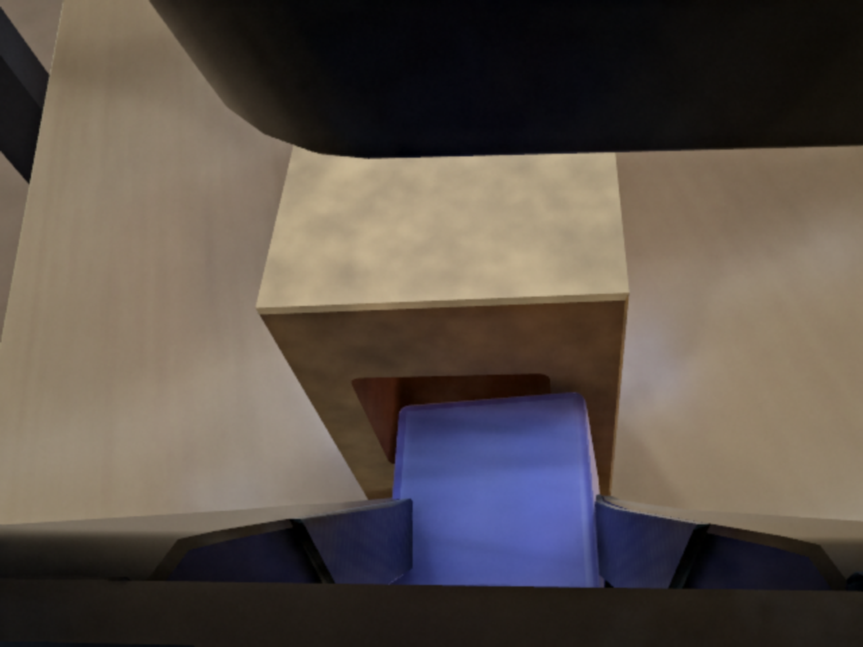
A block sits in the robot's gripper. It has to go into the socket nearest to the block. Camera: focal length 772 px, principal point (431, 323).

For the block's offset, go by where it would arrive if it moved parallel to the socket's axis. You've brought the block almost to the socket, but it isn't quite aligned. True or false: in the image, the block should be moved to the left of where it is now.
True
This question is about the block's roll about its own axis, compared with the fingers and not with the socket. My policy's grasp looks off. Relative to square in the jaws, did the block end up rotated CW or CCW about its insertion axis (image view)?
CCW
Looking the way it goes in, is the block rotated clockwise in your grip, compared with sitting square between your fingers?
No
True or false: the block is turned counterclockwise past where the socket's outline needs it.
True
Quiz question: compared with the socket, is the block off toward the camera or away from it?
Away from it
